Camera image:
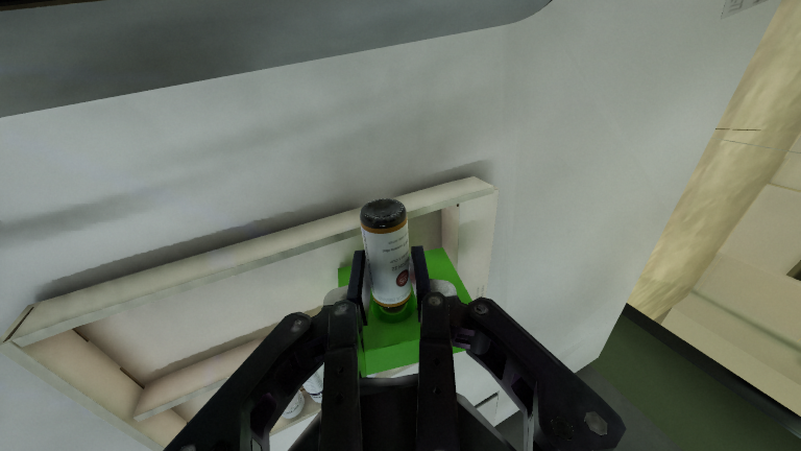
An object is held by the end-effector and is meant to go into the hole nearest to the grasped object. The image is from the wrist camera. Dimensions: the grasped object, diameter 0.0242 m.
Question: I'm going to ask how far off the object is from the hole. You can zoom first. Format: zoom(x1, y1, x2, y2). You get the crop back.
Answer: zoom(300, 170, 490, 360)
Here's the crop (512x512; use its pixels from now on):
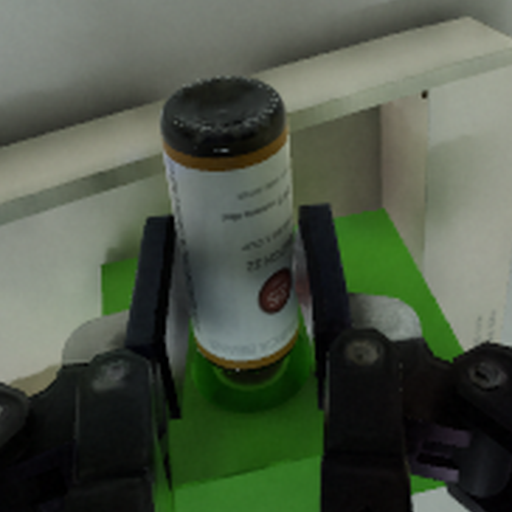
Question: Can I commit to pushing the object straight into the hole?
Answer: Not yet. Move the object 2.5 mm away from the viewer. Then slide it straight in.
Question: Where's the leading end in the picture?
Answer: [250, 358]
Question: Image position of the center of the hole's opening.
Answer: [251, 362]
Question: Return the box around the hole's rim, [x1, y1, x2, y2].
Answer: [192, 317, 311, 413]
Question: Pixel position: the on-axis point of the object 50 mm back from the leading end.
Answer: [231, 190]
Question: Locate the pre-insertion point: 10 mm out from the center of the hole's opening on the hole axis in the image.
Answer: [247, 334]
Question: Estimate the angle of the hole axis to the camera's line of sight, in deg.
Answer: 40.5°
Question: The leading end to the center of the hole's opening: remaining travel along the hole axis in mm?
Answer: 4.3 mm
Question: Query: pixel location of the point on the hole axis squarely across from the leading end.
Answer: [249, 350]
